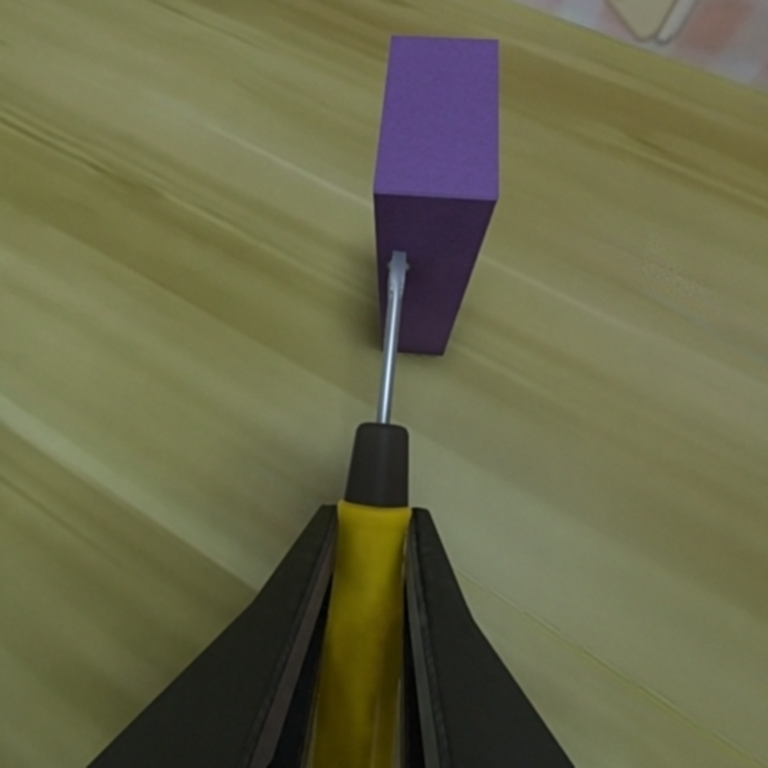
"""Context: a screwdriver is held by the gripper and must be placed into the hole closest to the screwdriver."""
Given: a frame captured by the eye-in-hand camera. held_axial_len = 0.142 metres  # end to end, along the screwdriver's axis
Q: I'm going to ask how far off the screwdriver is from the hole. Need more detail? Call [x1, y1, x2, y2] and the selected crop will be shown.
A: [290, 180, 490, 380]
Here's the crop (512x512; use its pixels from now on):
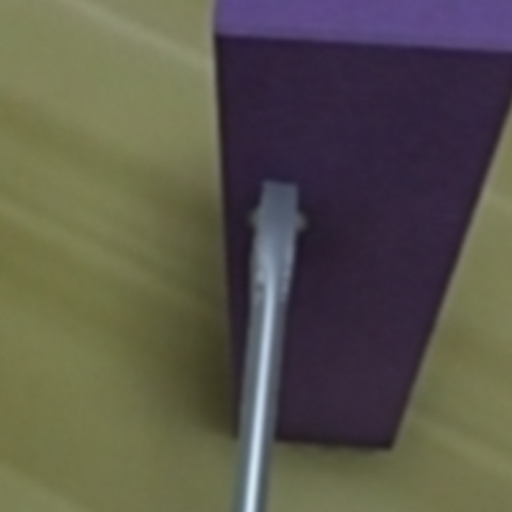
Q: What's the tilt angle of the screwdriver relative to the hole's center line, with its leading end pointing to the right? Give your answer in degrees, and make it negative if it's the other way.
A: 0.4
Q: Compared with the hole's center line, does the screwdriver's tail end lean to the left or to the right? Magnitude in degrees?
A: 0.4° left
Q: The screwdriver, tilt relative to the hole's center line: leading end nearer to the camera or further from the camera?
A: nearer
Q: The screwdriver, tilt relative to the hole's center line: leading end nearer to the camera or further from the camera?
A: nearer
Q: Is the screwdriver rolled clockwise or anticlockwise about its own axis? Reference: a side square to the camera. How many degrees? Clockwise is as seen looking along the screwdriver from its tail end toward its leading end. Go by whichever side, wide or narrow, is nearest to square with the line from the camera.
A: 7.3° clockwise
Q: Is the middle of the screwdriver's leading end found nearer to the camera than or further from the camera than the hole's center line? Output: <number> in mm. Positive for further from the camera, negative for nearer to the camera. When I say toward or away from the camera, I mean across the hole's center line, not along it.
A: -7
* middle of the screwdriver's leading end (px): (280, 184)
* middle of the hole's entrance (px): (276, 220)
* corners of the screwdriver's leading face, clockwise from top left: (264, 179), (298, 185), (296, 189), (262, 184)
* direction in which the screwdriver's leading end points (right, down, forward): [0.10, -0.98, 0.16]
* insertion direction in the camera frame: [0.09, -0.95, 0.30]
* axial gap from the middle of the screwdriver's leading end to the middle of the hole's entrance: 1 mm
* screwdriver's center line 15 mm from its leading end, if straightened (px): (269, 313)
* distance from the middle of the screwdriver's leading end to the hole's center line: 7 mm
